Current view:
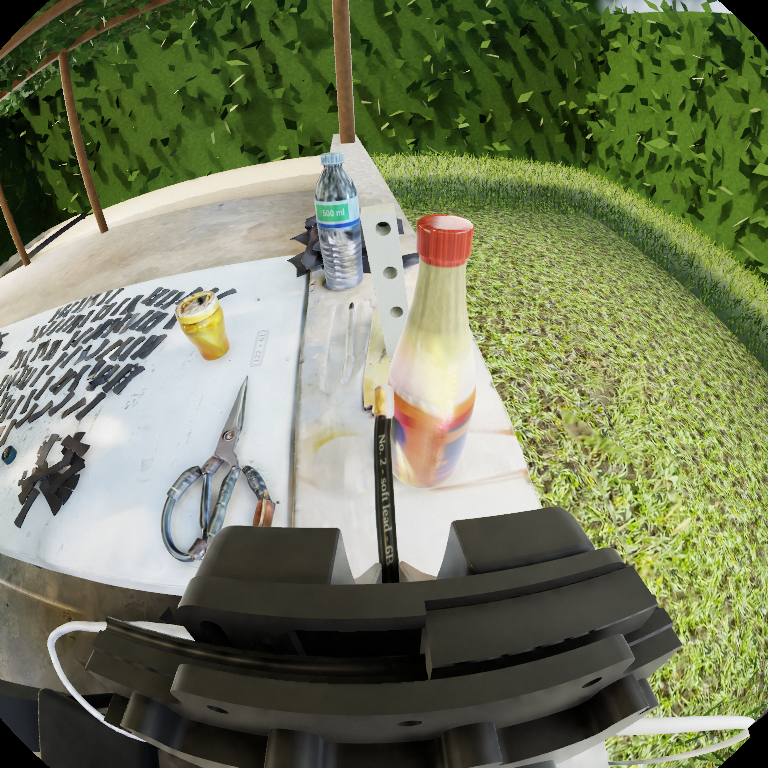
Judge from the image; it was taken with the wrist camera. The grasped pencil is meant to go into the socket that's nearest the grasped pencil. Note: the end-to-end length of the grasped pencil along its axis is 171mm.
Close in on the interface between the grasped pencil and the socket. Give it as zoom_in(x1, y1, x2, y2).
zoom_in(250, 250, 500, 500)
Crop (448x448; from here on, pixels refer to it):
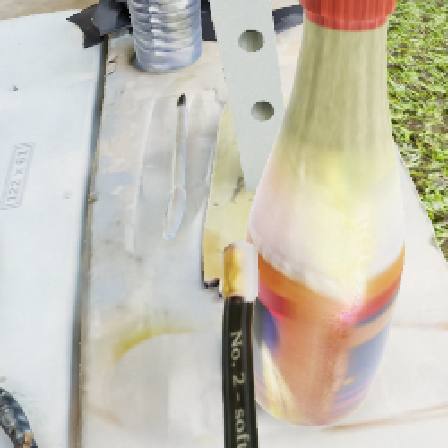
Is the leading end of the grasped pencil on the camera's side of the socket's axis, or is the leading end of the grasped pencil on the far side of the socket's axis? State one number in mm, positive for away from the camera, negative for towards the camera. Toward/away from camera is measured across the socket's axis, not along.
-0.4
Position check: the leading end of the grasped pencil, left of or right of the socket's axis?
left
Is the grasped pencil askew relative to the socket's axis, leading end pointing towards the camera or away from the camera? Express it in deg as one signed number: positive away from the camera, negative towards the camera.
-3.7
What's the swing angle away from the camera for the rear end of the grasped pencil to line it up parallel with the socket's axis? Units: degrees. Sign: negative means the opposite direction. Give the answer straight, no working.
-3.7
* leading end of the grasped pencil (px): [240, 250]
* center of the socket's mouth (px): [251, 41]
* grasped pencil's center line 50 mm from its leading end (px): [245, 381]
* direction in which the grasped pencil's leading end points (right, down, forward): [-0.03, -0.75, 0.66]
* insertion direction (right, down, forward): [-0.01, -0.71, 0.70]
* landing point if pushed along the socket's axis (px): [235, 41]
